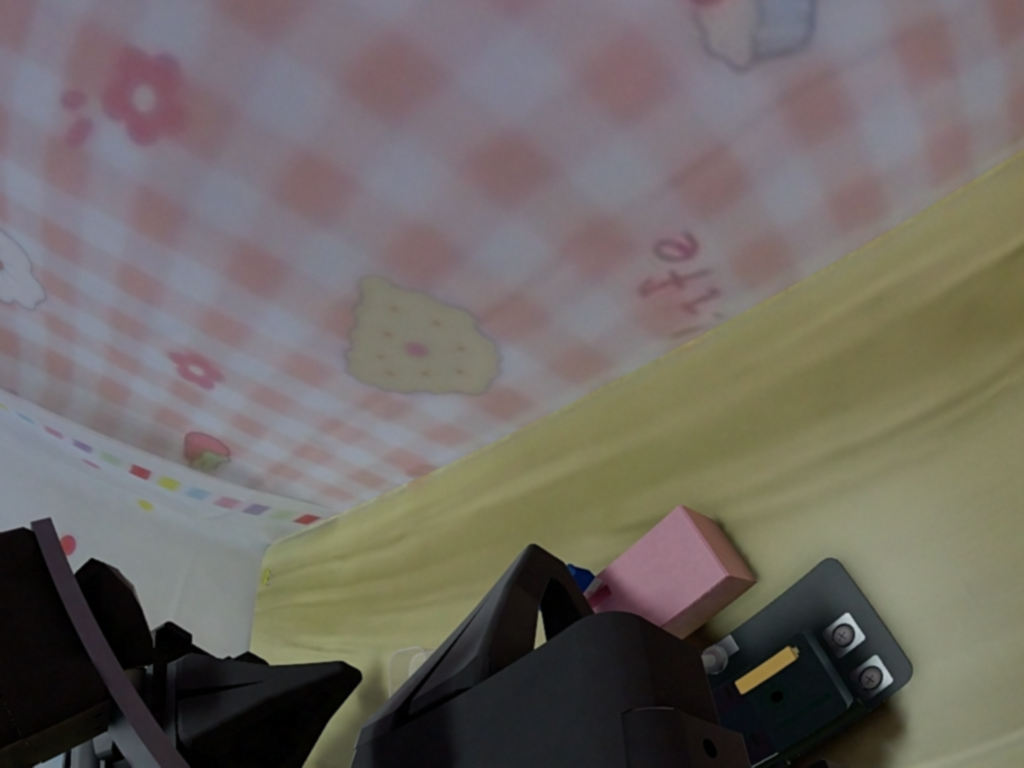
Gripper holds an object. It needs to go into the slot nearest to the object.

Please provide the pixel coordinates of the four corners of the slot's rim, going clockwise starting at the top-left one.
(568, 613), (607, 584), (612, 593), (572, 623)
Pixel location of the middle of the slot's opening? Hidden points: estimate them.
(589, 604)
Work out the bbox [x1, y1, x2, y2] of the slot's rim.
[568, 584, 612, 623]
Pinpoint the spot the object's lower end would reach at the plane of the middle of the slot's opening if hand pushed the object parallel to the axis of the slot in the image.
(590, 596)
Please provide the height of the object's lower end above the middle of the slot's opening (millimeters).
0.1
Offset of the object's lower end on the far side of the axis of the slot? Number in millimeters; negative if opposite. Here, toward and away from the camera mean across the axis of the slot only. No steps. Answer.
0.0
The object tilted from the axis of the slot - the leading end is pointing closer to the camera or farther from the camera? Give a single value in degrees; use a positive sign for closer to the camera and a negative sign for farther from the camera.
1
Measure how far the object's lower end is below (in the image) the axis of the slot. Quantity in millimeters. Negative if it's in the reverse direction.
-2.9
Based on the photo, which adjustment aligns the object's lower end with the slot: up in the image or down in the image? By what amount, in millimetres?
2.9 mm down
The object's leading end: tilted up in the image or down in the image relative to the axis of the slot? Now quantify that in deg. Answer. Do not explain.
1 deg down
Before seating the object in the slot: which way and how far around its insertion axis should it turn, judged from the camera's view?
clockwise 17°
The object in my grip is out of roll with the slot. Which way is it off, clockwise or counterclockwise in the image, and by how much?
Counterclockwise, by 17°.
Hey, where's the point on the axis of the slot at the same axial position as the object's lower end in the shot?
(589, 604)
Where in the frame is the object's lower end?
(590, 596)
